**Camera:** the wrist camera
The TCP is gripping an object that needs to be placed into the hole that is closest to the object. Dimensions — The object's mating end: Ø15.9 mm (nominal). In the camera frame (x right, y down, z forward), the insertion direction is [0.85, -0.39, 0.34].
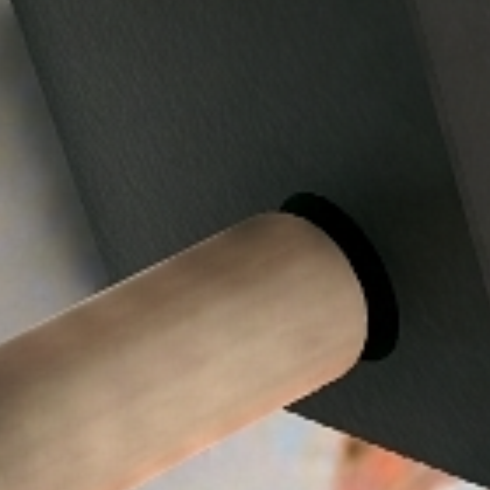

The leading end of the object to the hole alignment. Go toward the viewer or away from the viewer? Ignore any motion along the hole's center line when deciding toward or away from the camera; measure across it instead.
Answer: away

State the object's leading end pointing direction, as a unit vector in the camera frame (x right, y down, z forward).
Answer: [0.85, -0.37, 0.38]

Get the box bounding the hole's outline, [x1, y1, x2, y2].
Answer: [276, 191, 399, 361]

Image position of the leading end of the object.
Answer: (329, 278)

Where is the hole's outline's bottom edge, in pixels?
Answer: (380, 360)

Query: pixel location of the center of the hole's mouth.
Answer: (334, 277)

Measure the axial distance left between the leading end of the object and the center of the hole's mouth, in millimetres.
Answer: 2

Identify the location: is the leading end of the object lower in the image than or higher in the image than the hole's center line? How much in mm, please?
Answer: 0 mm

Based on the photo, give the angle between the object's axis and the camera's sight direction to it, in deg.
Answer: 58

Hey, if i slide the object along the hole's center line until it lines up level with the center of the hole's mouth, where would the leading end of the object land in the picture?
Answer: (349, 267)

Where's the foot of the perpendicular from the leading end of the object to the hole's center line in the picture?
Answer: (315, 287)
